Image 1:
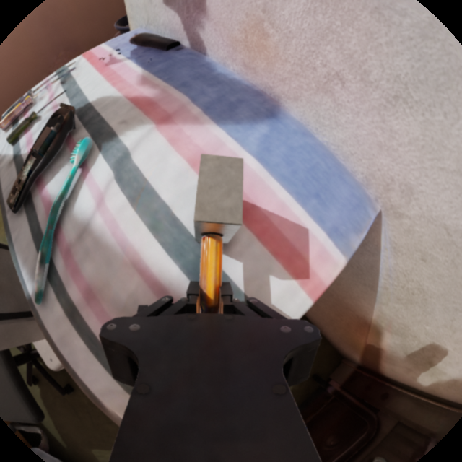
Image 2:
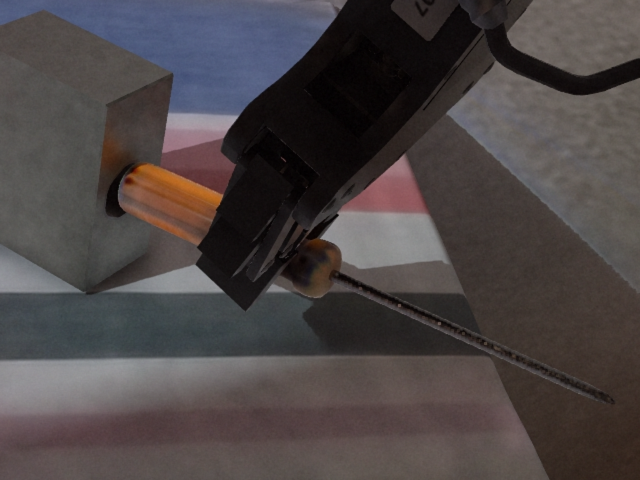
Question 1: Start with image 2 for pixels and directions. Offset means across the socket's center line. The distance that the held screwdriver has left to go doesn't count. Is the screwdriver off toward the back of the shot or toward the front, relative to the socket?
Toward the front

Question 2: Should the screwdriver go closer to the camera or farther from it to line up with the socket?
Farther

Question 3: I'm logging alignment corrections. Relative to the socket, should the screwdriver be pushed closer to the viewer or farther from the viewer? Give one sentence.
It should be pushed farther from the viewer.

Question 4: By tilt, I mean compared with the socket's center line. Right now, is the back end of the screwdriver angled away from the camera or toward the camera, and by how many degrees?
Toward the camera, 2 degrees

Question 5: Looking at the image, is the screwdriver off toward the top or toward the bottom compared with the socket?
It's off toward the top of the image.

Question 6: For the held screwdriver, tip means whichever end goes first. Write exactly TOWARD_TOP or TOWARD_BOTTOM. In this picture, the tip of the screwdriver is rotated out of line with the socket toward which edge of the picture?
TOWARD_BOTTOM
